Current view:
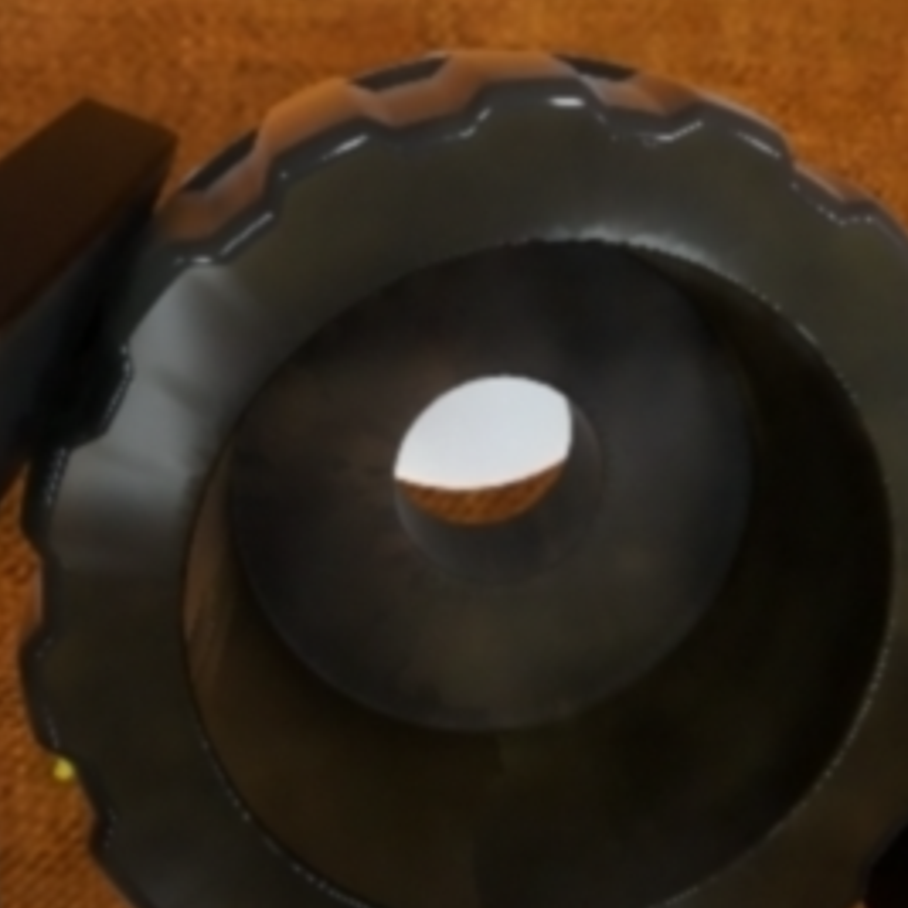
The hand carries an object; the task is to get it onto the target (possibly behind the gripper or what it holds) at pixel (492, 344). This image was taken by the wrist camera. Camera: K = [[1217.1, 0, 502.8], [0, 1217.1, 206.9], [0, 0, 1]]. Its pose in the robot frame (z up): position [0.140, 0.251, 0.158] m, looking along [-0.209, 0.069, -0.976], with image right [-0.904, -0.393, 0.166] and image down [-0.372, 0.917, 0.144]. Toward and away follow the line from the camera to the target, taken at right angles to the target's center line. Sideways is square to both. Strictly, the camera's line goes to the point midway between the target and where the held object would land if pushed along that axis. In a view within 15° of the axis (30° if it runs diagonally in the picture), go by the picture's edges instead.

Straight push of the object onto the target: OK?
Not yet. Move the object 4 mm right and 5 mm toward the camera. Then push it straight on.

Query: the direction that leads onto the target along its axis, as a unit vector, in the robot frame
[0.00, 0.00, -1.00]

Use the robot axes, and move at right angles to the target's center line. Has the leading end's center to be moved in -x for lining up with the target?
No

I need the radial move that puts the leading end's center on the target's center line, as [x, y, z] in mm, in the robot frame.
[0.8, -6.4, 0.0]

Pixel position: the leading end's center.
(477, 430)

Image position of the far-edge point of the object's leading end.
(637, 731)

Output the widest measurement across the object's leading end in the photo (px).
757 px

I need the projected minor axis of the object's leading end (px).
716 px

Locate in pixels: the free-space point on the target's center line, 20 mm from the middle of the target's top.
(539, 419)

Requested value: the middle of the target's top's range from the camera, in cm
10.2 cm

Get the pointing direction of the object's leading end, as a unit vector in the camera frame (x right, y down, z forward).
[-0.16, -0.12, 0.98]

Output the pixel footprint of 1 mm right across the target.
12.0

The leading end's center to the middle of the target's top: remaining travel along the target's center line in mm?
3 mm

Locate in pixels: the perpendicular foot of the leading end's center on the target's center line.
(499, 354)

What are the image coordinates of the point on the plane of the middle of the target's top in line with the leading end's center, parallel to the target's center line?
(471, 417)

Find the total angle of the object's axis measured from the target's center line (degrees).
1°
